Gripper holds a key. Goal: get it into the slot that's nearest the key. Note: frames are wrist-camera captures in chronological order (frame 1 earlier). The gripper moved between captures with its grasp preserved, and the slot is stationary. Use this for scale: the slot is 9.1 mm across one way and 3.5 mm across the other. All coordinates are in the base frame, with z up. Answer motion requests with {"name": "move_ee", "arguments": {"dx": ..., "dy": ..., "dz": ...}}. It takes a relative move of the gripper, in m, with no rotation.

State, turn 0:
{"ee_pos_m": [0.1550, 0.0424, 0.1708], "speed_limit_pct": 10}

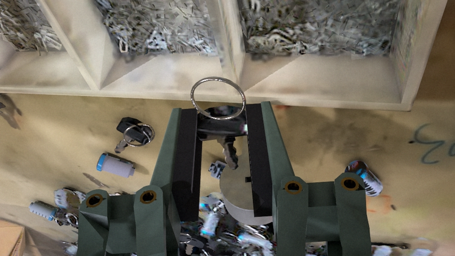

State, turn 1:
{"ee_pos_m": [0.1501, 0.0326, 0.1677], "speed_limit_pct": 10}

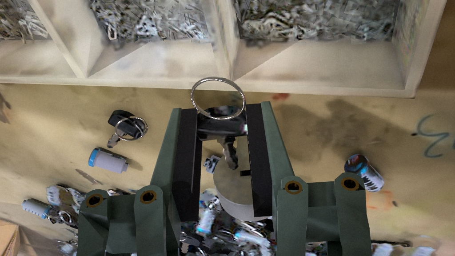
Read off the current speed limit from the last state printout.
10%

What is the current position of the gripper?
[0.1501, 0.0326, 0.1677]

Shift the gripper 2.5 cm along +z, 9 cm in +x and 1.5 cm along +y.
{"name": "move_ee", "arguments": {"dx": 0.0900, "dy": 0.0150, "dz": 0.0250}}
